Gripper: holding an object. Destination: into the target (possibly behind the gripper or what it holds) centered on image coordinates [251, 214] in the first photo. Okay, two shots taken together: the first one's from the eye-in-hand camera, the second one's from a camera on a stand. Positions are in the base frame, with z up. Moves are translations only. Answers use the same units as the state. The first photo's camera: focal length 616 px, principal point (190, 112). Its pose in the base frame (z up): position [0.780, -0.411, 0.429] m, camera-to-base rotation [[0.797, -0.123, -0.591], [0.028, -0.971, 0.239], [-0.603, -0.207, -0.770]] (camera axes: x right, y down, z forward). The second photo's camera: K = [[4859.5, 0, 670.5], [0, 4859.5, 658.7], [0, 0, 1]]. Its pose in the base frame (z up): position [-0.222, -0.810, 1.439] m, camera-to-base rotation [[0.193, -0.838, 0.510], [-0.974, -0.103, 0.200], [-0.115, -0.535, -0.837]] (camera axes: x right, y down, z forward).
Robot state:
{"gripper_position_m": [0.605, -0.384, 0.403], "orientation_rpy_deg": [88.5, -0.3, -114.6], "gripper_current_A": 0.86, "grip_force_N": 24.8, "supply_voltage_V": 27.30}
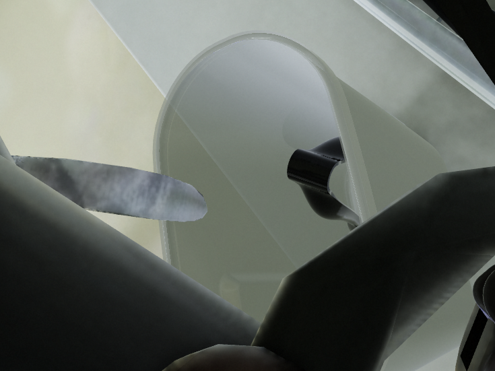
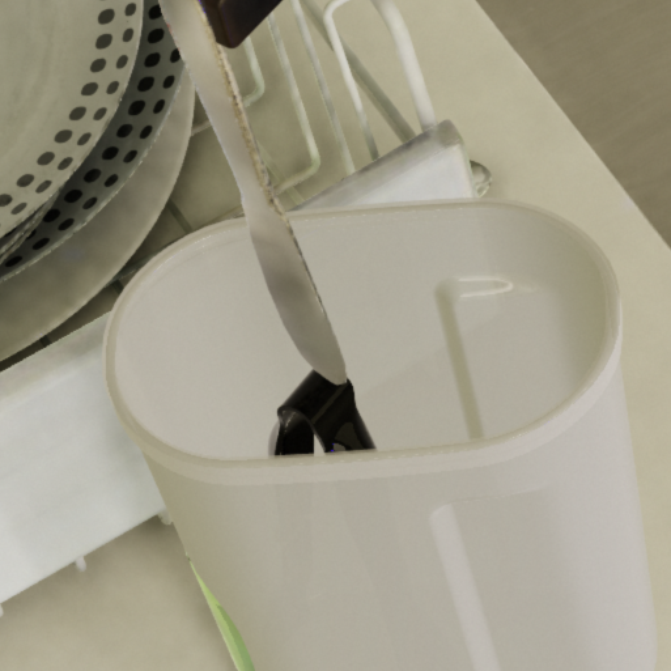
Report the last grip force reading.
24.8 N

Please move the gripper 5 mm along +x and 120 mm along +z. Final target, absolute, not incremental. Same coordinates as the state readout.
[0.610, -0.384, 0.523]

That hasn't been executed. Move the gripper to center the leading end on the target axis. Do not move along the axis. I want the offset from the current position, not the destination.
[0.022, -0.002, 0.000]
